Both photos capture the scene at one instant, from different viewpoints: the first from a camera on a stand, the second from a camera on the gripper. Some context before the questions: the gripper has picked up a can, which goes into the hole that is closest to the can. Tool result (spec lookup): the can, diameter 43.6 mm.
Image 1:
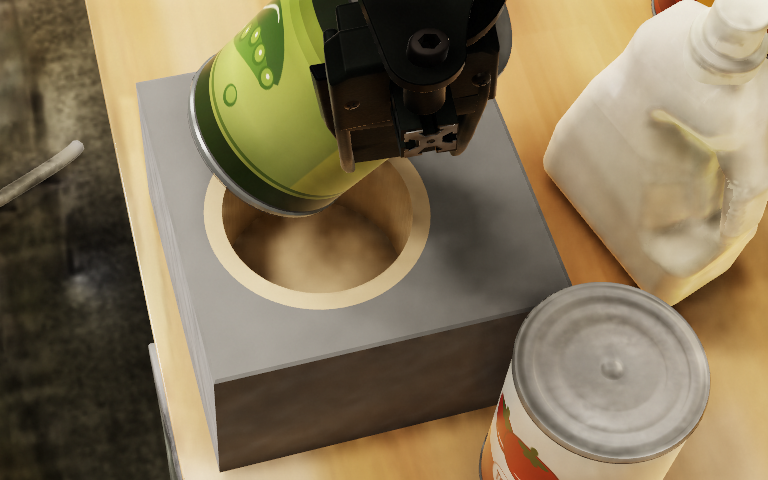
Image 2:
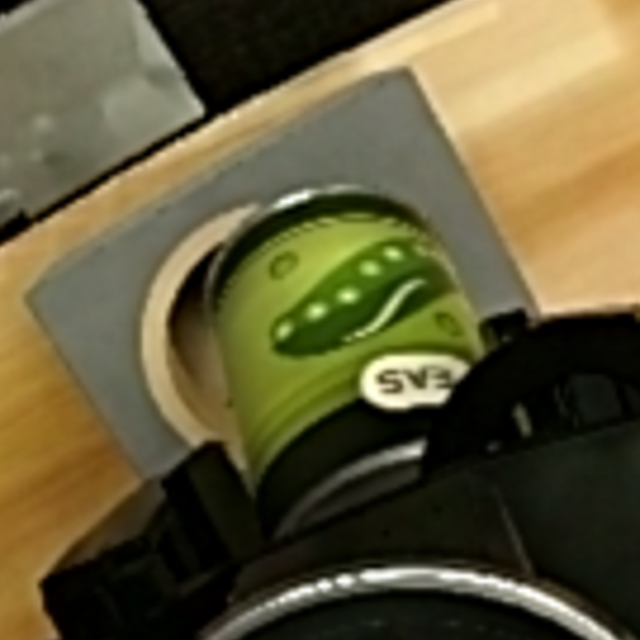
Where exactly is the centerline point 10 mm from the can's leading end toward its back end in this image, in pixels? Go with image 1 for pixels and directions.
[292, 113]
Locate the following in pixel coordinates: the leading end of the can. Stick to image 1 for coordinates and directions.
[268, 134]
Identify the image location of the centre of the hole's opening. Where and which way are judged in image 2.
[280, 341]
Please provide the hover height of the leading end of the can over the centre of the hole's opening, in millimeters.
16.3
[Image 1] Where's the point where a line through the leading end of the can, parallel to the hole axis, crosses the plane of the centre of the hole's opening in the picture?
[268, 173]
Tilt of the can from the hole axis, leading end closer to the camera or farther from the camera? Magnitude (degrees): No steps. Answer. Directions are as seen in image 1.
0°
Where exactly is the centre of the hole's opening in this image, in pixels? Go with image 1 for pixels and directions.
[317, 210]
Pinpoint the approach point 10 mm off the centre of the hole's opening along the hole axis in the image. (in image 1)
[319, 186]
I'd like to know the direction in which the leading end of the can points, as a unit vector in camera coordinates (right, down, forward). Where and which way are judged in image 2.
[-0.28, -0.75, 0.60]
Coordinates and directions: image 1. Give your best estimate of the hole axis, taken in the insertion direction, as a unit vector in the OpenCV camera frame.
[-0.07, 0.53, 0.85]
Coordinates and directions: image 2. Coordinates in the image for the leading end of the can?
[325, 279]
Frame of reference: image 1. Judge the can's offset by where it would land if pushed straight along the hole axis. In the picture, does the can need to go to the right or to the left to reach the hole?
It needs to go to the right.
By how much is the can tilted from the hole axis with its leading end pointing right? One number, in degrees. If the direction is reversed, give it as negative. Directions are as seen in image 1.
-33
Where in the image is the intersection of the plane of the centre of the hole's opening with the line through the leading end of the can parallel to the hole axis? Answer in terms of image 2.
[315, 268]
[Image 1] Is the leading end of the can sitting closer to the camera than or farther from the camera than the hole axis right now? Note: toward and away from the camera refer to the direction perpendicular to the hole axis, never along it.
farther
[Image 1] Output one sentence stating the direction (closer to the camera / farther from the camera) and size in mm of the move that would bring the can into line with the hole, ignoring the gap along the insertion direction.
Move it 10.0 mm closer to the camera.
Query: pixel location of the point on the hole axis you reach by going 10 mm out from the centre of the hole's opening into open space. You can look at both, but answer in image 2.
[284, 351]
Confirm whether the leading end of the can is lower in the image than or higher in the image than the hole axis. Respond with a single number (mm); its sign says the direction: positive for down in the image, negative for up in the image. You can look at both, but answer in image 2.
-14.0
